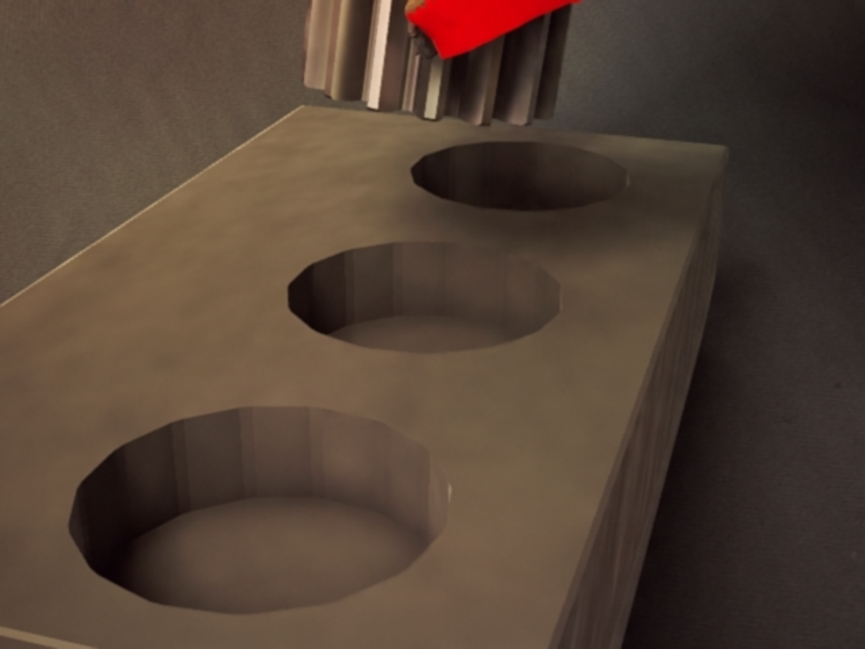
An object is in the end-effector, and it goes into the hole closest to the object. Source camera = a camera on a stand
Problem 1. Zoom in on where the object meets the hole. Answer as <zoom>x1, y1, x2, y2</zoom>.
<zoom>200, 0, 640, 440</zoom>
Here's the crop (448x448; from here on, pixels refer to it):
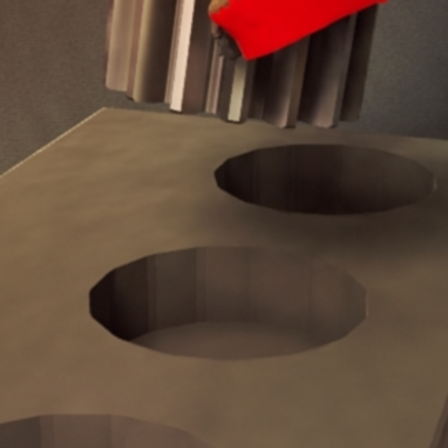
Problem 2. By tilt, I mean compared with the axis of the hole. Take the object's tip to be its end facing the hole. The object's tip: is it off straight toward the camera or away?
Toward, by 4.6°.
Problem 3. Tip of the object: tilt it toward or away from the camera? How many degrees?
Away, 4.6°
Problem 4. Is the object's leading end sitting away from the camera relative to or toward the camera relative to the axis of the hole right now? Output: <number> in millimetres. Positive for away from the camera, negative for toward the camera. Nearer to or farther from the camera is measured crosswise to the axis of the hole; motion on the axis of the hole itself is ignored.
7.3
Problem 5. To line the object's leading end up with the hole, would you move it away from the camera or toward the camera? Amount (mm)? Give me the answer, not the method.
toward, 7.3 mm
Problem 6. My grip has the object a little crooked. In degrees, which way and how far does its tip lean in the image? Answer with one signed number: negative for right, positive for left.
7.5°
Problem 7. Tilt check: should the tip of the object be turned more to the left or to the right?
right
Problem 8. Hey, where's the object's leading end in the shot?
(230, 97)
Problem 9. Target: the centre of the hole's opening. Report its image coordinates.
(229, 297)
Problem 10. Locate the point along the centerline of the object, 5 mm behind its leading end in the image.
(235, 66)
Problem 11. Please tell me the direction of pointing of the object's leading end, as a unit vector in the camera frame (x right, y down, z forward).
[-0.14, 0.93, 0.35]
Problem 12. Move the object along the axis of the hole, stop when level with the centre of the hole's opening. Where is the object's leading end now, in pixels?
(229, 280)
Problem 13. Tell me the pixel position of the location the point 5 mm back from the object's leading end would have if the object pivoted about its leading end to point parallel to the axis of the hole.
(231, 66)
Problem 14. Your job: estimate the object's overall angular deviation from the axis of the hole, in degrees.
8.8°
